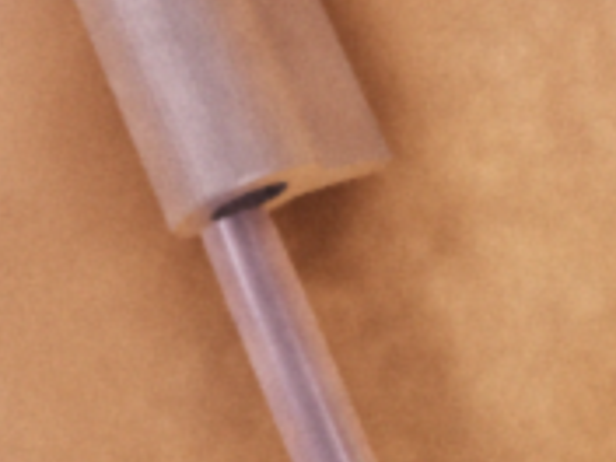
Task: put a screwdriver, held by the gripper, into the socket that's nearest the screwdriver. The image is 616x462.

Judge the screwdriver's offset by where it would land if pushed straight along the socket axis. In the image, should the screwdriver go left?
No

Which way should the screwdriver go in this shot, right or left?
It should go right.

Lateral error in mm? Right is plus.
-2.5 mm
